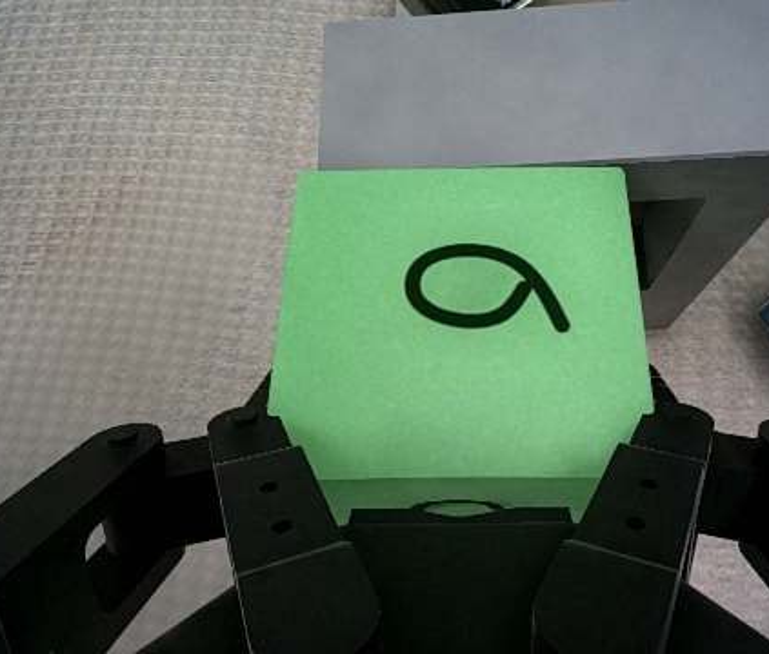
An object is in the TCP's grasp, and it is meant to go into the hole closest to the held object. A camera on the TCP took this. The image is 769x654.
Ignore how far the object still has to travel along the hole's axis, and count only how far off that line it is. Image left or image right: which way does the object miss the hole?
Image left
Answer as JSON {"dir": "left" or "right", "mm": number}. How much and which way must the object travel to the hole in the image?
{"dir": "right", "mm": 24.1}
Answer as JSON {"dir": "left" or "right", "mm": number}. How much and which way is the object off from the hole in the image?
{"dir": "left", "mm": 24.1}
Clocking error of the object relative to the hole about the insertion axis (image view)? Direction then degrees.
CW 4.6 deg
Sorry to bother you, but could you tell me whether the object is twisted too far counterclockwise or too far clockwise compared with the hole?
Clockwise
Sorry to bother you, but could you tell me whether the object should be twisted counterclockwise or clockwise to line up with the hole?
Counterclockwise
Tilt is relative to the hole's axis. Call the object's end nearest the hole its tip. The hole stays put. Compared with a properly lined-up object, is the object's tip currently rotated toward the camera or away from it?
The tip is rotated 11.1° away from the camera.
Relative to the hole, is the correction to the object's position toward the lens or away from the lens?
Away from the lens
